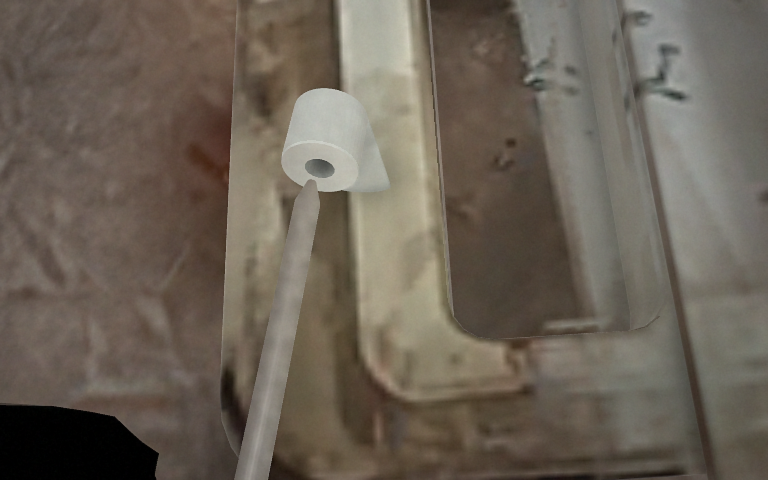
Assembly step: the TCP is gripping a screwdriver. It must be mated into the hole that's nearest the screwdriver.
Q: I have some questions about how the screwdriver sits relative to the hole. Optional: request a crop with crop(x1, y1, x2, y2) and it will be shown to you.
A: crop(150, 40, 470, 360)
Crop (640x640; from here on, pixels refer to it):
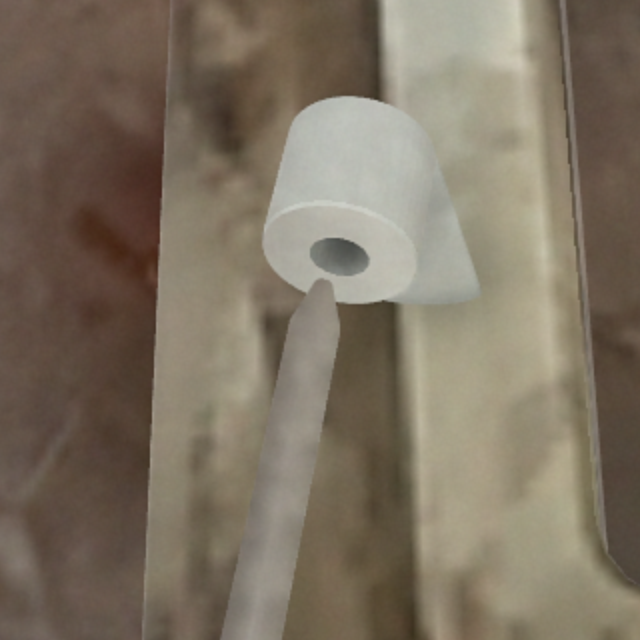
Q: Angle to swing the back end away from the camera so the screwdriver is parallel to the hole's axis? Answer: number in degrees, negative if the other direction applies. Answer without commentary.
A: 0.0
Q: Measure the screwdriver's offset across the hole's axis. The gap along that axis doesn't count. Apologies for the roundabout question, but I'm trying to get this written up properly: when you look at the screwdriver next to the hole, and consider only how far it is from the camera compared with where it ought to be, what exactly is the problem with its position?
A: It's too close to the camera
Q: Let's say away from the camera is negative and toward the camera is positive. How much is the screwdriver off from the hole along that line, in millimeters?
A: +8.8 mm
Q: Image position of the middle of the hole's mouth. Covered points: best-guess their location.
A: (339, 257)
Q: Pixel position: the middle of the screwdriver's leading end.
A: (324, 280)
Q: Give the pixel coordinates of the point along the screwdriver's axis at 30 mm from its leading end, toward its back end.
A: (272, 531)
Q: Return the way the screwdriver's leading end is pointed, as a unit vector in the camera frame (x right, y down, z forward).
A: [0.10, -0.85, 0.52]
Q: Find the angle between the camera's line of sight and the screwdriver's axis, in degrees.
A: 54.2 deg
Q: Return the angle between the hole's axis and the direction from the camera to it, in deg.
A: 53.0 deg
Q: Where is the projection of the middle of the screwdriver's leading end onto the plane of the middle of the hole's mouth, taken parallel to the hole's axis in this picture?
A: (340, 208)
